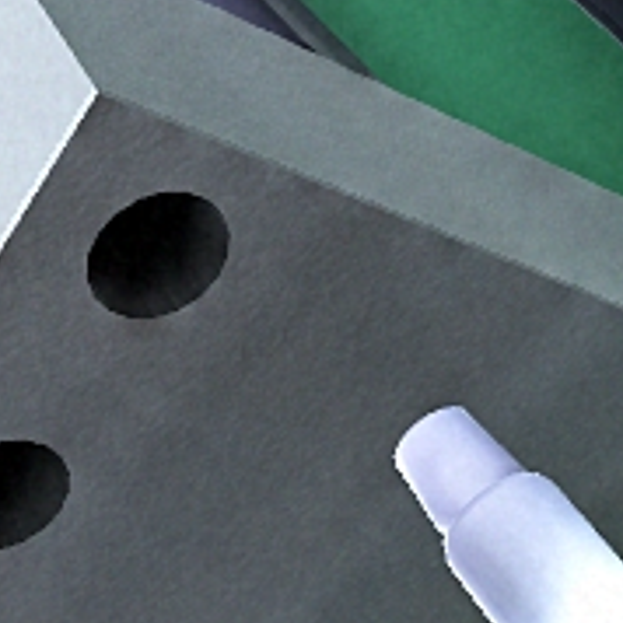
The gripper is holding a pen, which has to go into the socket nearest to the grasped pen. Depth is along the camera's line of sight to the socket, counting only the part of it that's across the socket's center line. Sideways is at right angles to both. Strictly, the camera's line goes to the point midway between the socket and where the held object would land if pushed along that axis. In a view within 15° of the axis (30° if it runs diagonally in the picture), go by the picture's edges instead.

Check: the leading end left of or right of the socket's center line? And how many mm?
Right, 8.8 mm

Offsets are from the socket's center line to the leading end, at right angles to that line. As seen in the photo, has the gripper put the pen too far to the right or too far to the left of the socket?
It has put it too far to the right.

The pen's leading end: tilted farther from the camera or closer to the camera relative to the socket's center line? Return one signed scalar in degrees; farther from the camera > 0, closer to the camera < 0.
-10

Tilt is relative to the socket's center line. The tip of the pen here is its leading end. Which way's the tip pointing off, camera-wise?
Toward the camera.

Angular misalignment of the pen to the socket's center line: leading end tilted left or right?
Left

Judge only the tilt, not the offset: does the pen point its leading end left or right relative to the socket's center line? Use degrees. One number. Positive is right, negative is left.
-3

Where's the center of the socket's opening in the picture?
(159, 256)

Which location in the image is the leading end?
(432, 439)

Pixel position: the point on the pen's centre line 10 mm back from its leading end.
(535, 565)

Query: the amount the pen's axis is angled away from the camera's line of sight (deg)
62°

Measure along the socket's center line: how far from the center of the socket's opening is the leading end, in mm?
29.5 mm

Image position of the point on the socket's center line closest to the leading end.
(320, 519)

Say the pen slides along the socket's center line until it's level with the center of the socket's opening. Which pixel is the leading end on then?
(246, 192)
